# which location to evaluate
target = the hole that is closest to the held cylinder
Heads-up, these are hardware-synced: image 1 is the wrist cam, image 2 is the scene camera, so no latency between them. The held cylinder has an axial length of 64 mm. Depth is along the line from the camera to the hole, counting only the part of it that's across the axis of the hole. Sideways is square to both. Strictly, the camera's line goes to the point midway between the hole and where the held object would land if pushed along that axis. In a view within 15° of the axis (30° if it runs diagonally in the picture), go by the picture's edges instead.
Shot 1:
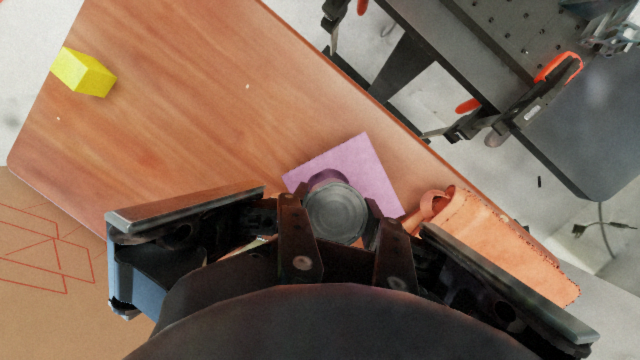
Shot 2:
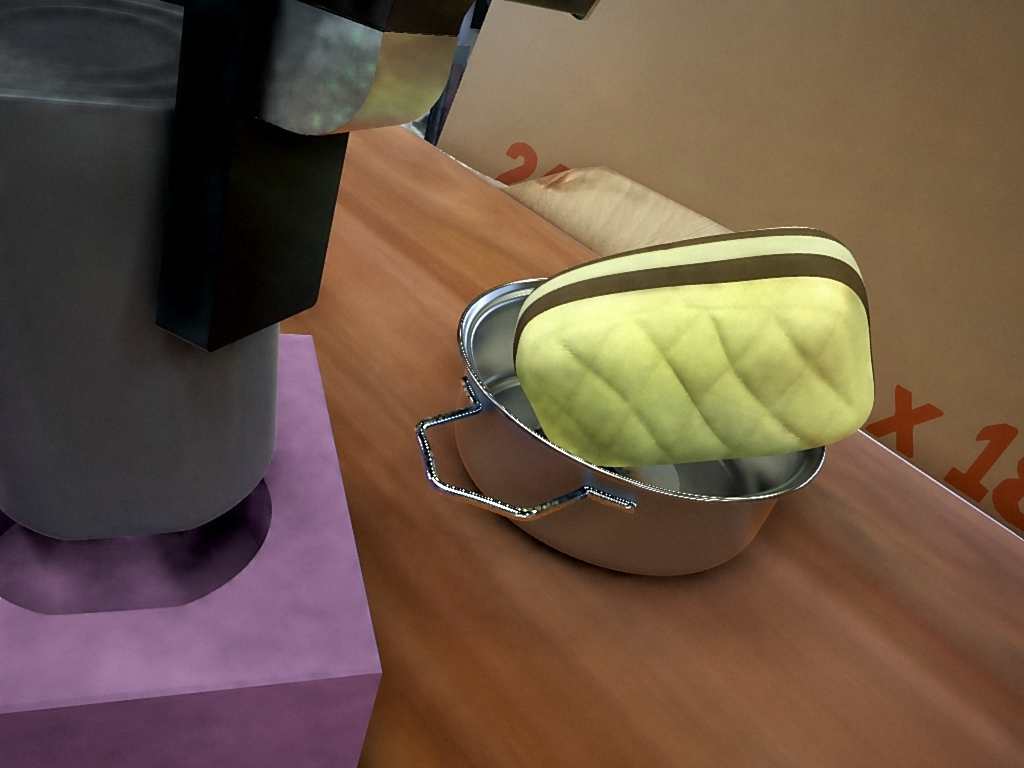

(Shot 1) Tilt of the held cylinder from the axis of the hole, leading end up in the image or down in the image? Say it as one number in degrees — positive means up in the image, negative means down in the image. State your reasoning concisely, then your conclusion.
Leading end at (330, 200)
50 mm back along its center line: (333, 211)
If it were straight, that would be at (330, 219)
The difference has a component of 7.6 px up in the image
At about 1.36 px/mm, that's 7.6 / 1.36 = 5.6 mm
Its back end leans asin(5.6 / 50) = 6° that way, so its leading end points down in the image
So: -6
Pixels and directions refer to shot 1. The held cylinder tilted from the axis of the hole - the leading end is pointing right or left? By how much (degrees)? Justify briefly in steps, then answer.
Leading end at (330, 200)
50 mm back along its center line: (333, 211)
If it were straight, that would be at (330, 219)
The difference has a component of 2.5 px right
At about 1.43 px/mm, that's 2.5 / 1.43 = 1.7 mm
Its back end leans asin(1.7 / 50) = 2° that way, so its leading end points left
So: 2° left
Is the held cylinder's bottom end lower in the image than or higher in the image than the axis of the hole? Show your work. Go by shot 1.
Leading end at (330, 200), hole at (328, 190)
Gap along the axis ≈ 6.9 mm
Pushed straight in, it lands at (330, 198)
Its miss has a component of 7.5 px down in the image
Scale that way ≈ 1.0 px/mm
Offset = 7.5 / 1.0 = 7.5 mm
So: Lower
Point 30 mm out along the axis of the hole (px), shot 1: (327, 198)
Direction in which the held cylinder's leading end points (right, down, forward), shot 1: [0.02, -0.06, 1.00]
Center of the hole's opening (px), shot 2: (126, 507)
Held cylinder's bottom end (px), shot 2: (137, 440)
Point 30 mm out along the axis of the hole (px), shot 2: (126, 346)
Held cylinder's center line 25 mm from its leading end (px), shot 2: (121, 312)
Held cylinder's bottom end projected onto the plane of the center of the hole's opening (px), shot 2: (136, 473)
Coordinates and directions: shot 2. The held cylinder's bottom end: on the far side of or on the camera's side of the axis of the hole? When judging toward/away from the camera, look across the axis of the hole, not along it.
Far side
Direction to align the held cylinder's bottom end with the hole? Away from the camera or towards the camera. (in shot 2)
Towards
